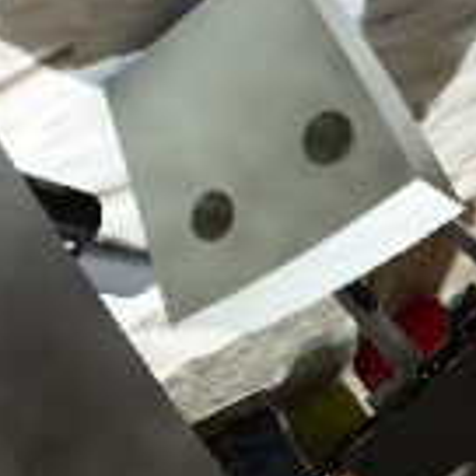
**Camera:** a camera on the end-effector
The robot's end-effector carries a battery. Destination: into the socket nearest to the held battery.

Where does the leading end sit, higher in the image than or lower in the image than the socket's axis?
Lower
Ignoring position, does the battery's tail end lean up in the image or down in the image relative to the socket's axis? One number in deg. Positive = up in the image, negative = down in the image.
1
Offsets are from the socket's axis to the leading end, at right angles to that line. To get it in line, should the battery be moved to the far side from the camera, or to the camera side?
To the camera side, 5 mm.
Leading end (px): (85, 219)
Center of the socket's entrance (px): (211, 215)
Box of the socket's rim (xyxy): [190, 190, 233, 241]
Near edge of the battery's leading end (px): (104, 225)
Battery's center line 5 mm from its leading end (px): (66, 214)
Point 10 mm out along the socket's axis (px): (184, 207)
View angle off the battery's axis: 48 degrees
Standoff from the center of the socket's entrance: 31 mm
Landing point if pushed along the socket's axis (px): (187, 244)
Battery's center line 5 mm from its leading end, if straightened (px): (66, 214)
